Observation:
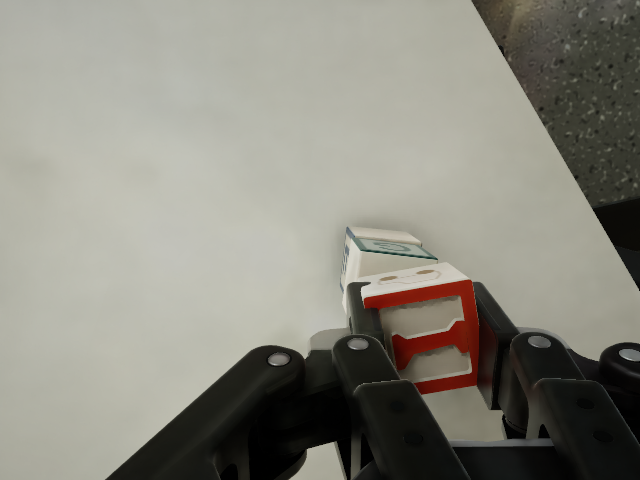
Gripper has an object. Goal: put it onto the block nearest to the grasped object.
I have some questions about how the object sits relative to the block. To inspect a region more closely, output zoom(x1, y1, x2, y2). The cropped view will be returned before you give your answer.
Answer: zoom(250, 180, 470, 400)
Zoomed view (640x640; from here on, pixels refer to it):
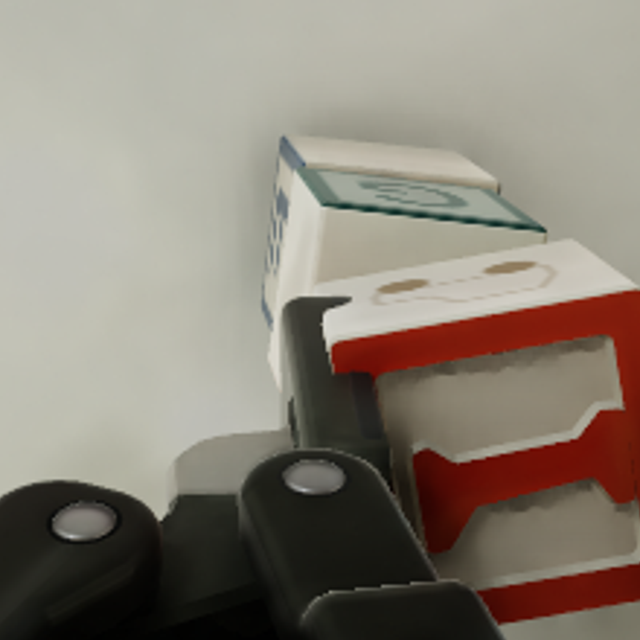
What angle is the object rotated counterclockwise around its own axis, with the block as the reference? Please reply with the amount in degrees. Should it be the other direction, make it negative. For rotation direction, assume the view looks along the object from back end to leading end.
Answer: 18
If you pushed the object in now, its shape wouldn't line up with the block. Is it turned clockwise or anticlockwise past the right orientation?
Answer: It's turned anticlockwise past it.
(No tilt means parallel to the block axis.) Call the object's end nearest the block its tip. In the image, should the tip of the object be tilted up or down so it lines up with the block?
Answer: up
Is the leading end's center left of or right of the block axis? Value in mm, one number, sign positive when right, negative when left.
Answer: -0.3
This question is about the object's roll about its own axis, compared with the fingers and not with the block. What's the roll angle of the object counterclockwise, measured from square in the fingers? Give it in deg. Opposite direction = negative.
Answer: 10
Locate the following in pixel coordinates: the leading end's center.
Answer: (464, 389)
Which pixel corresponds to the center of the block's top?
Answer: (419, 328)
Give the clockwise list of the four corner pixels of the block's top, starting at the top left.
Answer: (321, 201), (552, 228), (515, 451), (288, 428)
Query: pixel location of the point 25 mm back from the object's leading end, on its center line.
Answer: (502, 453)
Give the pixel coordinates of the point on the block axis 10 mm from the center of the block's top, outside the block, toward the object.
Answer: (435, 350)
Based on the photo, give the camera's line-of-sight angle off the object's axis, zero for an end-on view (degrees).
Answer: 17 deg
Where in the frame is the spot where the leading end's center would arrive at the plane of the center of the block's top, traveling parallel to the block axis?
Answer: (417, 326)
